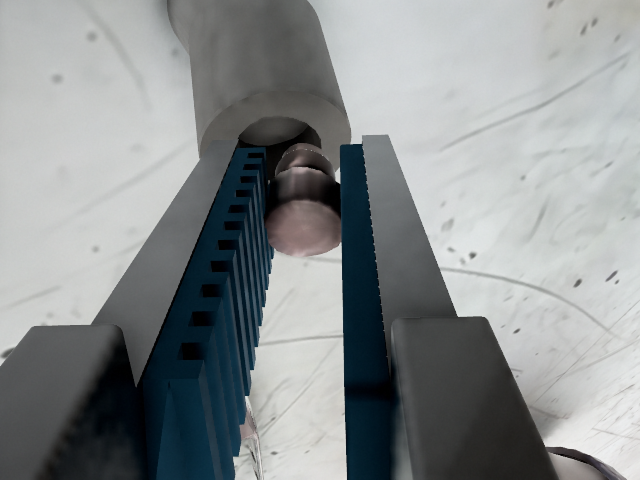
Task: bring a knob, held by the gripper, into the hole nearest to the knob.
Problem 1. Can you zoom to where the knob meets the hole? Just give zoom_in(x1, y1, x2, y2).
zoom_in(180, 10, 460, 290)
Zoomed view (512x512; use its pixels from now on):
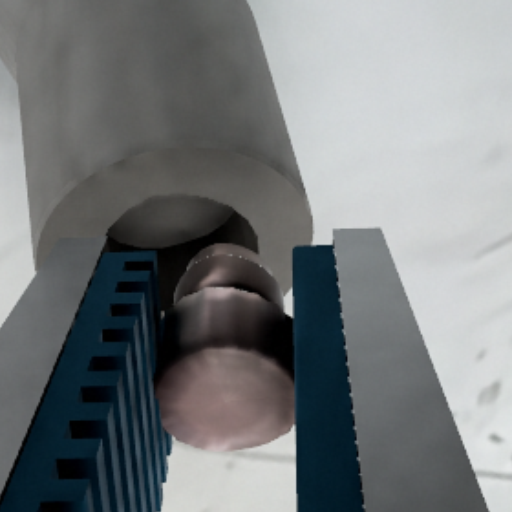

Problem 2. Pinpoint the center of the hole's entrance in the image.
(176, 255)

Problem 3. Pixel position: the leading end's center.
(228, 278)

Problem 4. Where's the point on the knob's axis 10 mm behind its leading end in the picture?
(224, 364)

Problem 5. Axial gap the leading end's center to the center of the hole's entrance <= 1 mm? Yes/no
No

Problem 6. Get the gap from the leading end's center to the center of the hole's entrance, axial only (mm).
8.2 mm

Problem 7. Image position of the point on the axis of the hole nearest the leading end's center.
(190, 326)

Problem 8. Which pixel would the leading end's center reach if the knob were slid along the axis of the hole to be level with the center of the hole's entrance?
(212, 207)

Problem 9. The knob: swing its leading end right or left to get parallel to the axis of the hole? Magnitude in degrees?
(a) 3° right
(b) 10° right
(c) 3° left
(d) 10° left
d

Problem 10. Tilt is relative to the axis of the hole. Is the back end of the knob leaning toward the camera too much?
Yes

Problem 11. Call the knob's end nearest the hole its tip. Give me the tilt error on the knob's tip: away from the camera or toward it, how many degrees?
Away from the camera, 9°

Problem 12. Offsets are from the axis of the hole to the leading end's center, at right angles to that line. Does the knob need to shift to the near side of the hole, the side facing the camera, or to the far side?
far

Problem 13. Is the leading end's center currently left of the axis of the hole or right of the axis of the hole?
Right

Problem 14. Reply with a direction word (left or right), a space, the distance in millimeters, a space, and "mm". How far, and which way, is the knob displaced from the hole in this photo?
right 3.8 mm
